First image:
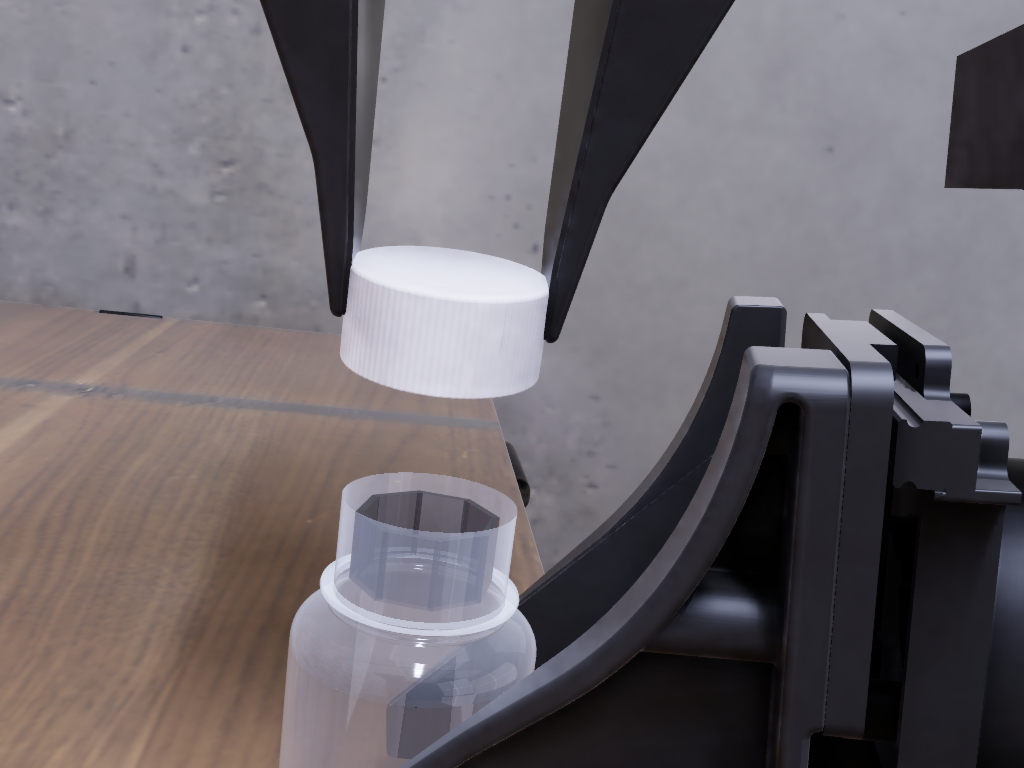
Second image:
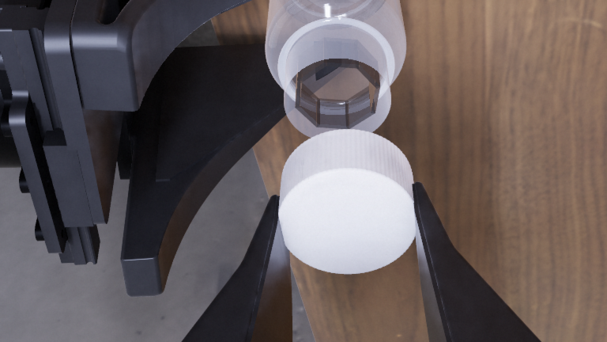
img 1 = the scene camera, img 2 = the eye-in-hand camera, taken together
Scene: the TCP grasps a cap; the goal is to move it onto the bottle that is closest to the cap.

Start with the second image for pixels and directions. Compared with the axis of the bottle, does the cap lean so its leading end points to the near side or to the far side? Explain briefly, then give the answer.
If it were straight, the cap would be seen about 45° from end-on
It's seen about 38° from end-on
Its rear end leans 45 - 38 = 7° to the near side, so its leading end points to the far side
=> Far side

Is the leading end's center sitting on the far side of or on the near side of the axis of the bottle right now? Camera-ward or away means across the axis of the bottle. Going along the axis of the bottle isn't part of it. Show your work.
The second image: leading end at [346, 183], bottle at [337, 97]
The first image: leading end at [440, 363], bottle at [428, 513]
Let g be the gap along the axis, d the offset away from the second image's camera, and s the offset to the right in the second image
s ≈ 1.5 mm
In the second image it looks 24.1 mm out along the axis: 0.62 g + 0.79 d = 24.1
In the first image it looks 27.9 mm out along the axis: 0.94 g + 0.33 d + 0.02 s = 27.9
Solving: g = 26.1 mm, d = 10.0 mm
=> Far side

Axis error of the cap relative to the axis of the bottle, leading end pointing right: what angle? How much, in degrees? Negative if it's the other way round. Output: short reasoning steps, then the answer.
Leading end at [346, 183]
10 mm back along its center line: [347, 206]
If it were straight, that would be at [348, 209]
The difference has a component of 0.8 px left
At about 3.7 px/mm, that's 0.8 / 3.7 = 0.2 mm
Its rear end leans asin(0.2 / 10) = 1° that way, so its leading end points right
=> 1

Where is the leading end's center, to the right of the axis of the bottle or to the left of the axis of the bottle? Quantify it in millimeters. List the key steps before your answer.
Leading end at [346, 183], bottle at [337, 97]
Gap along the axis ≈ 25.9 mm
Pushed straight on, it lands at [343, 123]
Its miss has a component of 4.8 px right
Scale that way ≈ 3.3 px/mm
Offset = 4.8 / 3.3 = 1.5 mm
=> 1.5 mm right
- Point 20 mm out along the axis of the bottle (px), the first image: [439, 407]
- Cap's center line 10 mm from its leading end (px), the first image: [446, 311]
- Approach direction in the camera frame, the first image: [-0.12, 0.97, 0.21]
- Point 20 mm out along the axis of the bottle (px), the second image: [339, 142]
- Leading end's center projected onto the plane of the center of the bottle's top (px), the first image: [426, 495]

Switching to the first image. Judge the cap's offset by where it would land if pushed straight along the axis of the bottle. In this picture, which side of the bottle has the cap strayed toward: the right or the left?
It has strayed toward the left.

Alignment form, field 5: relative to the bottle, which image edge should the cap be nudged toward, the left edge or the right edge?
Right edge
